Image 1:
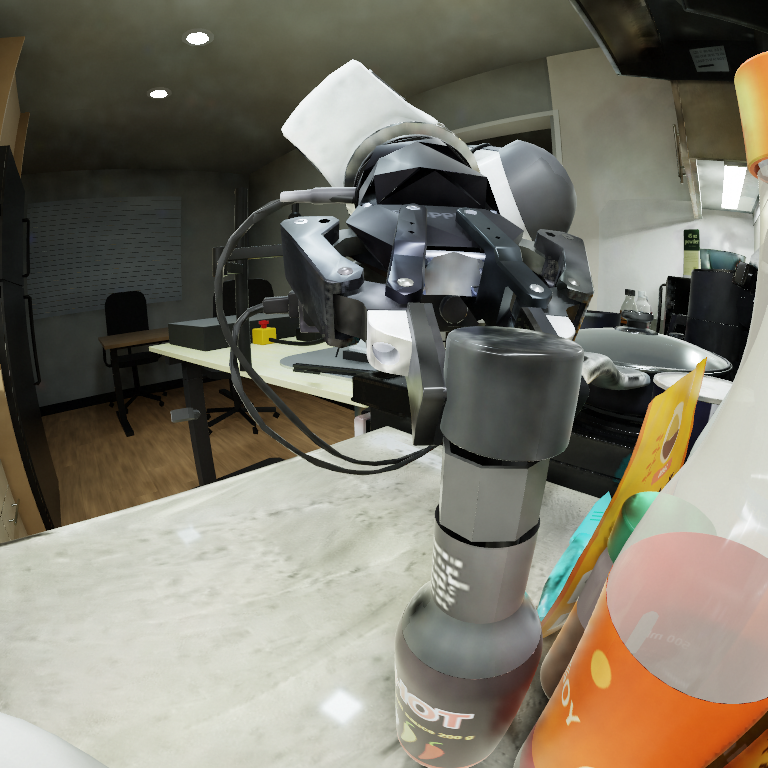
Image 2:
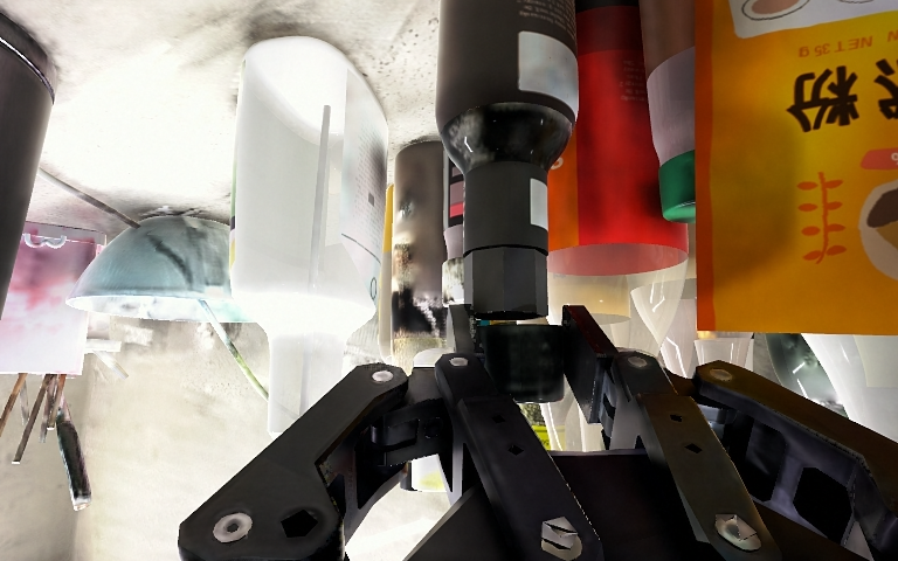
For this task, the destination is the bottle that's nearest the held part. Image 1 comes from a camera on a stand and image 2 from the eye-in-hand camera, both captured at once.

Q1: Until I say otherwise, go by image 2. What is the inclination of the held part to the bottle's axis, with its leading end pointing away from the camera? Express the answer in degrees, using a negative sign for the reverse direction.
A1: -4

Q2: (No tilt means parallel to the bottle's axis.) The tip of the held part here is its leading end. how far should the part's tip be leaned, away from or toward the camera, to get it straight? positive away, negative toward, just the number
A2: +4°
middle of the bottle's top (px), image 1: (495, 445)
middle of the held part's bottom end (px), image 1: (504, 431)
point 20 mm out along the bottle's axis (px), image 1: (502, 368)
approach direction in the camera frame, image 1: [0.00, 0.97, 0.25]
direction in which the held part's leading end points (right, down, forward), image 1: [-0.03, 0.95, 0.31]
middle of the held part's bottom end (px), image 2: (512, 326)
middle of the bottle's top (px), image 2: (505, 316)
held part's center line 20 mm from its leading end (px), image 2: (514, 386)
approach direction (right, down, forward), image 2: [0.01, -0.98, 0.19]
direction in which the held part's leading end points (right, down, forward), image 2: [-0.01, -0.99, 0.13]
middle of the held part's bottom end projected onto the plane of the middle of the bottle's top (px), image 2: (512, 316)
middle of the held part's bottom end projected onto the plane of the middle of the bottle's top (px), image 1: (502, 443)

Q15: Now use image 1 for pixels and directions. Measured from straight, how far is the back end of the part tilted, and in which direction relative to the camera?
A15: 3°, toward the camera

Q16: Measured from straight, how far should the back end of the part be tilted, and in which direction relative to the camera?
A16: 3°, away from the camera

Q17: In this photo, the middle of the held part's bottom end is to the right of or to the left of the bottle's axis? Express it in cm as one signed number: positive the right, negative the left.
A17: 0.19
